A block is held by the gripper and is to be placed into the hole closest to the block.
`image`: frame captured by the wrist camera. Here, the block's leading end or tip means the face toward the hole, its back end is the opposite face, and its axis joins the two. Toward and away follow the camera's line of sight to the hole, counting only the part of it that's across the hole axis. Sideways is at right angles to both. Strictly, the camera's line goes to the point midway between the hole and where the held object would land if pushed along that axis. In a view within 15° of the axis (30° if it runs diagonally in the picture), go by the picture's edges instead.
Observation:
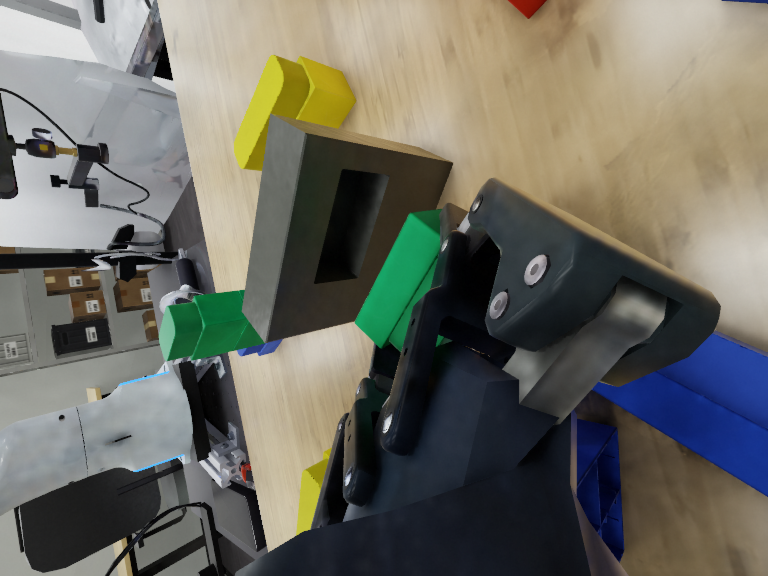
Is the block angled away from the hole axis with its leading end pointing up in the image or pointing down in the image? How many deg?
3.1 degrees up
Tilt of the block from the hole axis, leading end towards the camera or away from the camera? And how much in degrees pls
12.9 degrees towards
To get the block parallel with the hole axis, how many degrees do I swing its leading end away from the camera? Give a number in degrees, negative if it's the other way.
12.9
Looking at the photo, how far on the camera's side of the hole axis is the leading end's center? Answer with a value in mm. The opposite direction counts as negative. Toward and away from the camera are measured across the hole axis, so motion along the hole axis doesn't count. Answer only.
1
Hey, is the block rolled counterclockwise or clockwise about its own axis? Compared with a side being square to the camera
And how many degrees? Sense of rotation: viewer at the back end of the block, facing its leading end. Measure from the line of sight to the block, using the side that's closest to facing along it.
30.5 degrees counterclockwise
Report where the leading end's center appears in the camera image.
[398, 267]
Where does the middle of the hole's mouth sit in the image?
[351, 230]
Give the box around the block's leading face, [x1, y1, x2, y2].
[353, 207, 446, 323]
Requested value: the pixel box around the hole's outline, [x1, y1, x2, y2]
[313, 168, 390, 284]
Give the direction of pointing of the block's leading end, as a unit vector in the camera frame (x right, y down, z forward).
[-0.69, -0.62, 0.36]
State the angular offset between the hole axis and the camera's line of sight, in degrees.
46.2
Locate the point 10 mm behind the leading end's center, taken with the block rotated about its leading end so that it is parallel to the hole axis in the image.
[413, 278]
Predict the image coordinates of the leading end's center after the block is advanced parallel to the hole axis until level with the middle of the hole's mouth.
[350, 230]
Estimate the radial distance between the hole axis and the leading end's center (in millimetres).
1
